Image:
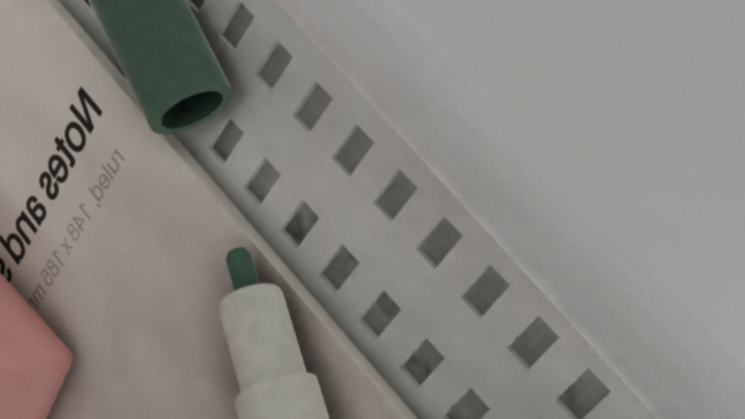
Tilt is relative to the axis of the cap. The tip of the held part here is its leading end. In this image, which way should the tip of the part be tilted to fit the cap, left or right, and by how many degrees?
Left, 9 degrees
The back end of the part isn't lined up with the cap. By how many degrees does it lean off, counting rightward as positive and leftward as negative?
-9°
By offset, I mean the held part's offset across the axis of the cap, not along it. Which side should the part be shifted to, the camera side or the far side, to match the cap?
The camera side, 5.1 mm.
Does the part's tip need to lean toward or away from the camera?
It needs to lean toward the camera.
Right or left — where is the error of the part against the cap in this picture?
Left
